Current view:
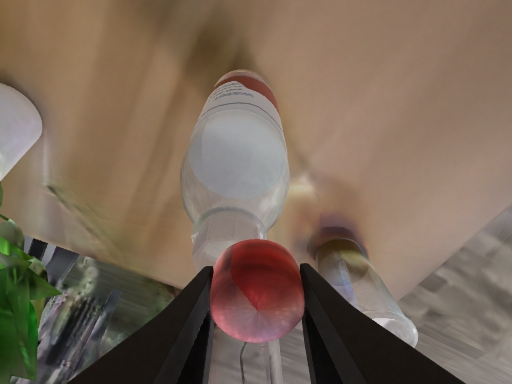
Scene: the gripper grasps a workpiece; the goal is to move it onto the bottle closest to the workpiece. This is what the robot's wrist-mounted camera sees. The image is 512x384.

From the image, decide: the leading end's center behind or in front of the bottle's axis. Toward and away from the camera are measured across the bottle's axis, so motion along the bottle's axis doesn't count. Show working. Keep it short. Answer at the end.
Leading end at (256, 275), bottle at (226, 263)
Gap along the axis ≈ 4.4 mm
Pushed straight on, it lands at (256, 267)
Its miss has a component of 2.6 px away from the viewer
Scale that way ≈ 1.88 px/mm
Offset = 2.6 / 1.88 = 1.4 mm
Answer: behind
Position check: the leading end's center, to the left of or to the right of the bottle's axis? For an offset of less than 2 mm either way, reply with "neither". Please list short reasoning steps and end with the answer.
Leading end at (256, 275), bottle at (226, 263)
Gap along the axis ≈ 4.4 mm
Pushed straight on, it lands at (256, 267)
Its miss has a component of 30.1 px to the right
Scale that way ≈ 2.61 px/mm
Offset = 30.1 / 2.61 = 11.5 mm
Answer: right
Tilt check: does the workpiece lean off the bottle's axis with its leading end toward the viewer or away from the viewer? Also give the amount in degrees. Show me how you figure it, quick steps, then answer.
If it were straight, the workpiece would be seen about 47° from end-on
It's seen about 40° from end-on
Its rear end leans 47 - 40 = 7° toward the viewer, so its leading end points away from the viewer
Answer: 7 degrees away
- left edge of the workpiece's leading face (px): (212, 274)
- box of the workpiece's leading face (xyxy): [213, 239, 299, 308]
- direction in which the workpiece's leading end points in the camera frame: [-0.02, -0.42, 0.91]
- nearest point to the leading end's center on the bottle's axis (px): (225, 272)
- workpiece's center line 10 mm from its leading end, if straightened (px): (257, 297)
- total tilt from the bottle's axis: 7 degrees
